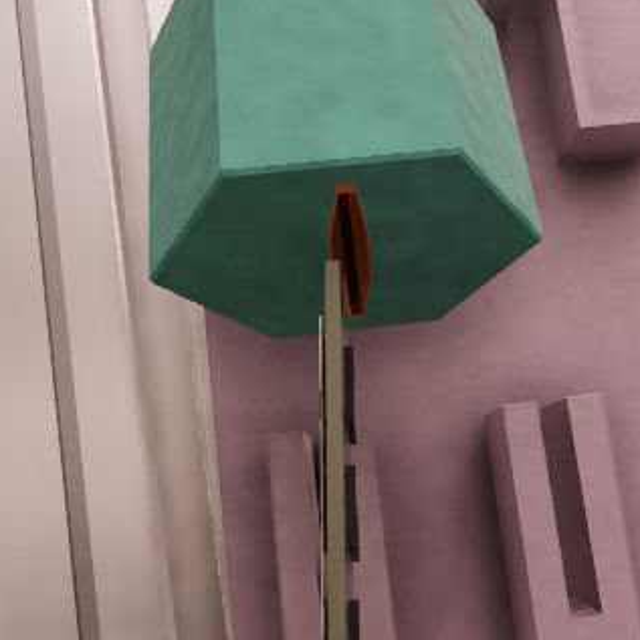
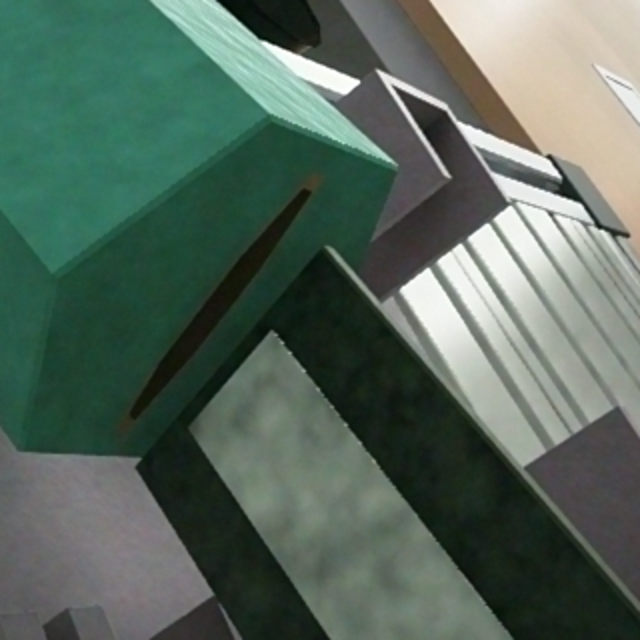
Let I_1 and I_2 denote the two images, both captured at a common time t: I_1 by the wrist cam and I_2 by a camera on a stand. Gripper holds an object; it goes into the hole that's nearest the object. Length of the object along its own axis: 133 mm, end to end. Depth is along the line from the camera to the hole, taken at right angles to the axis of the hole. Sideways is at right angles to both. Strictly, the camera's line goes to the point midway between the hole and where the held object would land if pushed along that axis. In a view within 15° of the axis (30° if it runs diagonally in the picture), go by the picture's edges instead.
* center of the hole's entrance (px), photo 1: (351, 261)
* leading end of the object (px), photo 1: (338, 315)
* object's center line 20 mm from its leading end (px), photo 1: (341, 474)
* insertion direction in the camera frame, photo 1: [-0.15, -0.88, 0.45]
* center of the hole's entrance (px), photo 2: (215, 308)
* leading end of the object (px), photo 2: (229, 360)
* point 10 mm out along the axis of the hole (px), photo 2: (272, 373)
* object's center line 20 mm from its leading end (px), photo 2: (340, 511)
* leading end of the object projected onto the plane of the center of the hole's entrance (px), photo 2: (193, 318)
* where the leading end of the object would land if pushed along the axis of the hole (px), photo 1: (333, 269)
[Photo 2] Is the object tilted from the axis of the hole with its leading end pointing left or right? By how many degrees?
4° right
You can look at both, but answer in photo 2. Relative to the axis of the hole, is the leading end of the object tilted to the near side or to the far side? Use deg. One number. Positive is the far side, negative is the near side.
4
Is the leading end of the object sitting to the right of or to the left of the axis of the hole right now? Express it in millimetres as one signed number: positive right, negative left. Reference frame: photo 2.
-2.4
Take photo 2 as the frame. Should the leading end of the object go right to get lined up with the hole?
yes
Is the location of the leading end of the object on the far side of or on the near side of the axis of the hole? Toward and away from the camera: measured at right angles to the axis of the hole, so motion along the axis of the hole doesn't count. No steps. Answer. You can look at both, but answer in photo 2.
near side
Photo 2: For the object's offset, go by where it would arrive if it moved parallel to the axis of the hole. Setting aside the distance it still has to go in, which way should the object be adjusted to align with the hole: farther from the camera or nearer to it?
Farther
